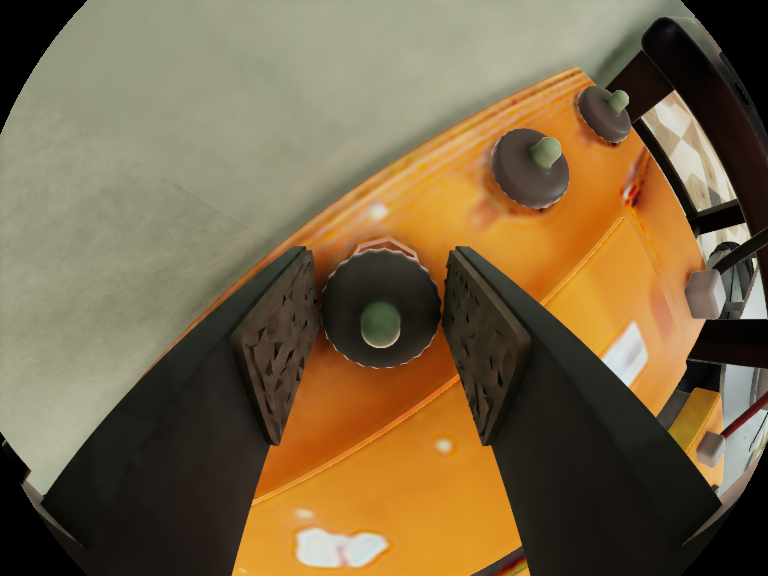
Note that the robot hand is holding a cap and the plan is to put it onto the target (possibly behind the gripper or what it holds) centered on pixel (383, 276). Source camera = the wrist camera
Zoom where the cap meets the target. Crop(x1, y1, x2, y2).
crop(260, 180, 510, 430)
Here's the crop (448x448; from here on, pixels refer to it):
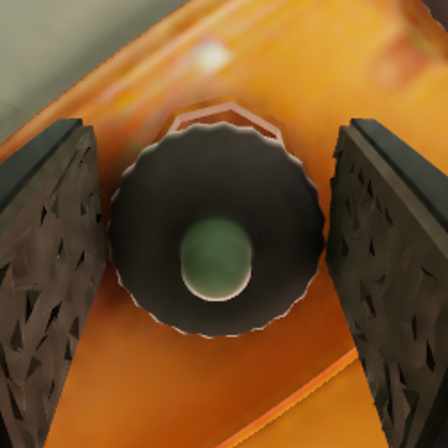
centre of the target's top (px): (221, 172)
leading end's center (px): (216, 225)
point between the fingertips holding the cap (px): (216, 197)
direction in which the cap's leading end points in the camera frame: [-0.01, -0.20, 0.98]
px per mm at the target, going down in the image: 5.3
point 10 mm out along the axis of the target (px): (220, 166)
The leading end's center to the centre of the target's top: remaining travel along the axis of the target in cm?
Can't tell exactly from nearly end-on: probably 0.30 to 1.40 cm. A side view would settle it.
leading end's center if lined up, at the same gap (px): (220, 168)
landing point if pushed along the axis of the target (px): (217, 225)
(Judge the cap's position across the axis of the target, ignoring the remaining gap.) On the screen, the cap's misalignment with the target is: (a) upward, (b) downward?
(b) downward
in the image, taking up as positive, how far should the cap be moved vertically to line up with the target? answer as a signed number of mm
+9.8 mm
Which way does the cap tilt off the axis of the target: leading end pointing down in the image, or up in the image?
up
